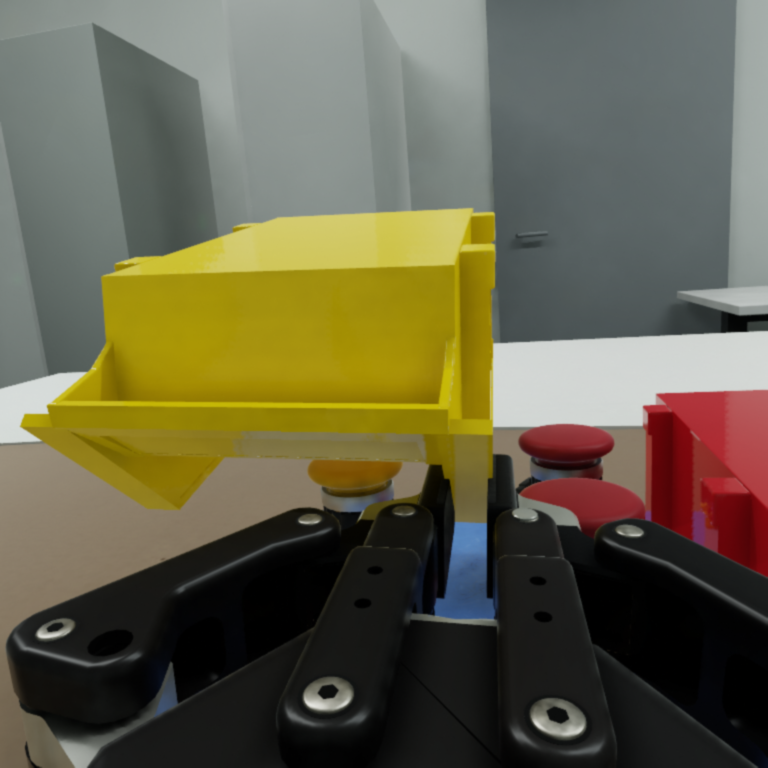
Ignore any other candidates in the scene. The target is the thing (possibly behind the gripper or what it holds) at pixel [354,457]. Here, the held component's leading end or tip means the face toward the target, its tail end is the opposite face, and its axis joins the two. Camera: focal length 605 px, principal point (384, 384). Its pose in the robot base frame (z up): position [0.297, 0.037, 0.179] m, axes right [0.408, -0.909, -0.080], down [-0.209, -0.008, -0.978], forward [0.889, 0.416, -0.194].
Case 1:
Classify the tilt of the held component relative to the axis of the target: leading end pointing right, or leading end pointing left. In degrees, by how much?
left, 0.3°
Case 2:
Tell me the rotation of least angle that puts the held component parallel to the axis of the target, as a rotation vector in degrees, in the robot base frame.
[-5, 8, 0]
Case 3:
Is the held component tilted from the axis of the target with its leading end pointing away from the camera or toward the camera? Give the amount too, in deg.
away, 9.7°
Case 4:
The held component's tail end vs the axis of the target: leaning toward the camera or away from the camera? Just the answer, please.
toward
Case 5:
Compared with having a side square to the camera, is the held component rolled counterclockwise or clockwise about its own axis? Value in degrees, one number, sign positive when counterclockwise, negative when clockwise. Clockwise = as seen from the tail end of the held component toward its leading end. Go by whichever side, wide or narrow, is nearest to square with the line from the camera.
-13.9
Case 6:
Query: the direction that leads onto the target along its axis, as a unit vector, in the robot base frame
[0.00, 0.00, -1.00]
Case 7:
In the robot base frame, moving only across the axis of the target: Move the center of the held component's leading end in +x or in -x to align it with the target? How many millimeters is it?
-x, 1.5 mm
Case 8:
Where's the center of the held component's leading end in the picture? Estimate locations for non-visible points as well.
(357, 420)
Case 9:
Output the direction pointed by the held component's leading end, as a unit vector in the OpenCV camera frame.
[0.06, 0.93, 0.36]
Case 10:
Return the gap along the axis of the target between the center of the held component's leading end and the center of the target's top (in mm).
15.4 mm
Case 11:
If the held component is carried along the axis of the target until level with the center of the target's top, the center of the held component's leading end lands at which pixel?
(361, 456)
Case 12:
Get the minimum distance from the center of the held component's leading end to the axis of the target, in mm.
2.9 mm
